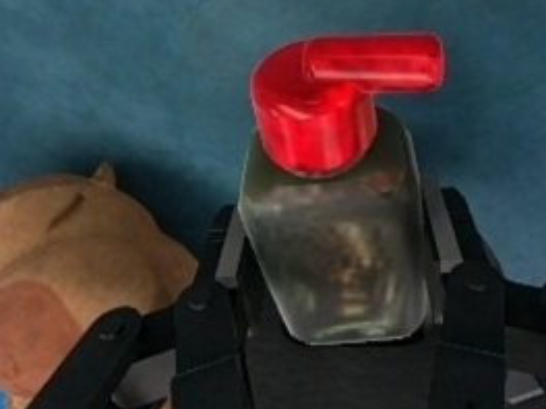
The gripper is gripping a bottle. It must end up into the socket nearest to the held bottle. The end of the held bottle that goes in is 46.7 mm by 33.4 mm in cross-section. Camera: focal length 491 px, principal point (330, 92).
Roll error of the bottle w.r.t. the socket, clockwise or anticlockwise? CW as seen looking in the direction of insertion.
Anticlockwise
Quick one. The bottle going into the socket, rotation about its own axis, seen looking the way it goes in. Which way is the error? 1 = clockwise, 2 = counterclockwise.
2
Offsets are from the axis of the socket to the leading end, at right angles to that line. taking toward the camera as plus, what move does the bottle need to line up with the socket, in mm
-3.8 mm
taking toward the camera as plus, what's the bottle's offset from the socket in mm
+3.8 mm
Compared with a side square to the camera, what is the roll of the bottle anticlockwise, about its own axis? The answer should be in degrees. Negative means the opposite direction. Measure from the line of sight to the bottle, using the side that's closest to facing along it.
-9
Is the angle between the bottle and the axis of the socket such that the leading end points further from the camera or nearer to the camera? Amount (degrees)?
Further, 1 deg
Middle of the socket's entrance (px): (354, 290)
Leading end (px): (355, 295)
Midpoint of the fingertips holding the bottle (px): (340, 211)
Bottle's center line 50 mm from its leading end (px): (335, 205)
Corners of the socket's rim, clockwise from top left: (287, 244), (421, 243), (436, 346), (275, 346)
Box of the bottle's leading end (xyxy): [294, 251, 419, 346]
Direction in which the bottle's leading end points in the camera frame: [0.14, 0.77, 0.63]
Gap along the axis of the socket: 3.4 mm
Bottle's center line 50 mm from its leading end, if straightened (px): (350, 201)
